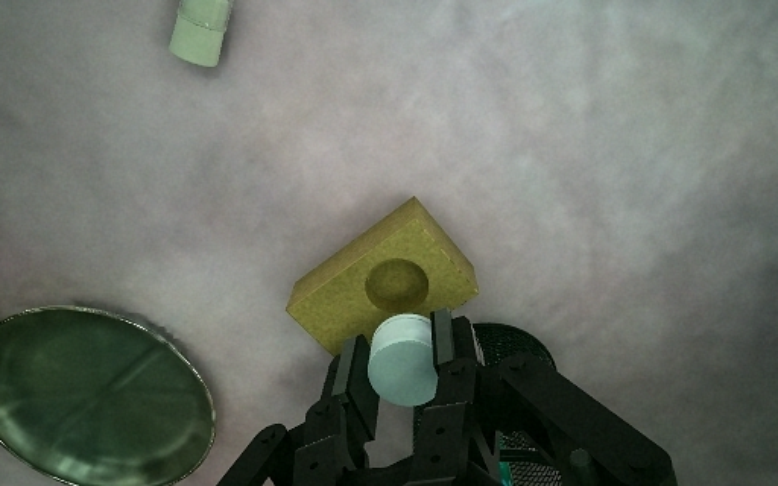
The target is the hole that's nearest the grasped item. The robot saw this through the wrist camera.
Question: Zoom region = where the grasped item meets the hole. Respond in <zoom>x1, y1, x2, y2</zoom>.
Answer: <zoom>280, 220, 510, 450</zoom>
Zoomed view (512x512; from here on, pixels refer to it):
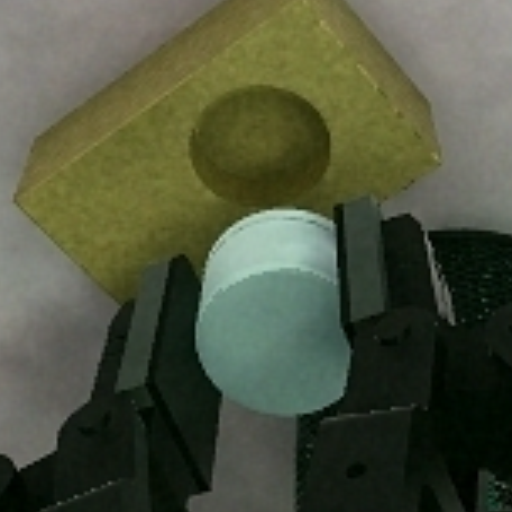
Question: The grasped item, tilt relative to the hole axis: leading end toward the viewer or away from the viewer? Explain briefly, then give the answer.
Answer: If it were straight, the grasped item would be seen about 37° from end-on
It's seen about 30° from end-on
Its back end leans 37 - 30 = 7° toward the viewer, so its leading end points away from the viewer
Answer: away
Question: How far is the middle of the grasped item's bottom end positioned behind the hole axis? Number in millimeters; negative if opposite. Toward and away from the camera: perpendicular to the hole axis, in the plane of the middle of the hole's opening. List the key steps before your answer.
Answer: Leading end at [286, 283], hole at [260, 148]
Gap along the axis ≈ 47.3 mm
Pushed straight in, it lands at [285, 146]
Its miss has a component of 1.8 px toward the viewer
Scale that way ≈ 4.07 px/mm
Offset = 1.8 / 4.07 = 0.4 mm
Answer: -0.4
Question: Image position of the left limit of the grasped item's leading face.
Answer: [204, 281]
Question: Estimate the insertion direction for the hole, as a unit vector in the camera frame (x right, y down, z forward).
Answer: [0.02, -0.45, 0.90]
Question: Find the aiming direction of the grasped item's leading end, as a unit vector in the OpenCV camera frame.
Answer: [0.07, -0.33, 0.94]
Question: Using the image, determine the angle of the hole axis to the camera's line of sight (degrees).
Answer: 31
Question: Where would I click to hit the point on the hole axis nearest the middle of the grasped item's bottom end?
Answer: [256, 285]
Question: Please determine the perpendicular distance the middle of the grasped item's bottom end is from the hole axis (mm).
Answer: 5.4
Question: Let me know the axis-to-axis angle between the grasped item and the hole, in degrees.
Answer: 8
